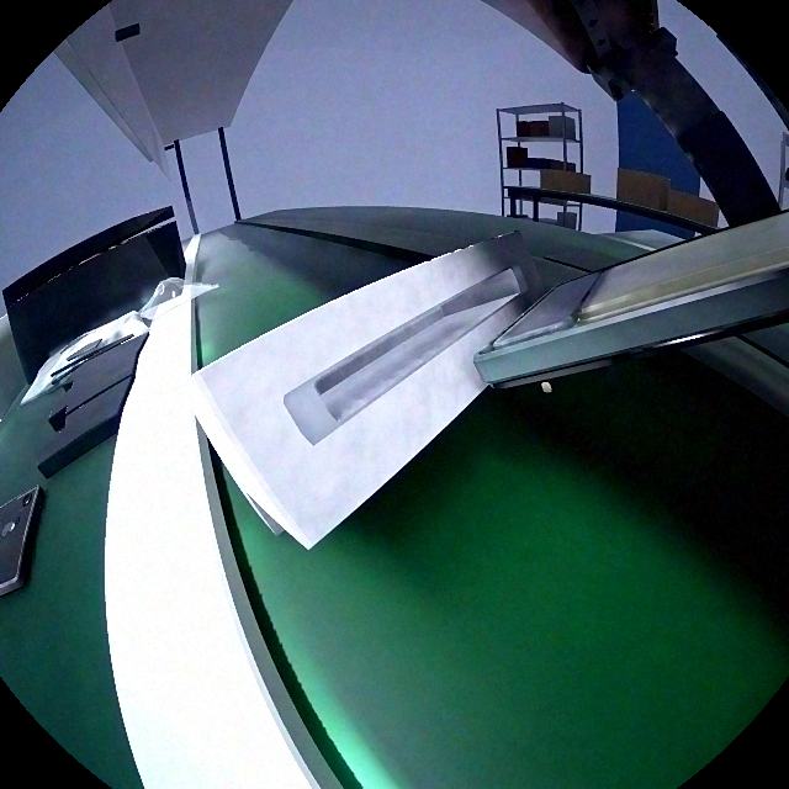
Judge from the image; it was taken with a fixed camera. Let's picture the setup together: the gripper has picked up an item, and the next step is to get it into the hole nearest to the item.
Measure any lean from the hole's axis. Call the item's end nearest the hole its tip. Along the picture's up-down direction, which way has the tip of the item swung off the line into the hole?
Downward
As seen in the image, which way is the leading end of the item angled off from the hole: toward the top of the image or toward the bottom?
bottom
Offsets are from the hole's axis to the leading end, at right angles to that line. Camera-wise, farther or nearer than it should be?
Farther
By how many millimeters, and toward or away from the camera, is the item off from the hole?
30.8 mm away from the camera.
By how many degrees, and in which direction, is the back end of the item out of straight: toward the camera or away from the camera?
3.6°, away from the camera
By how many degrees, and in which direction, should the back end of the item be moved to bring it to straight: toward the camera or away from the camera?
3.6°, toward the camera
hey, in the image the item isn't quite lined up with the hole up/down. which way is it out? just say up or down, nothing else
down
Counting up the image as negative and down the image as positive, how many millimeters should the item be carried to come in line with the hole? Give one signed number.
-6.3 mm
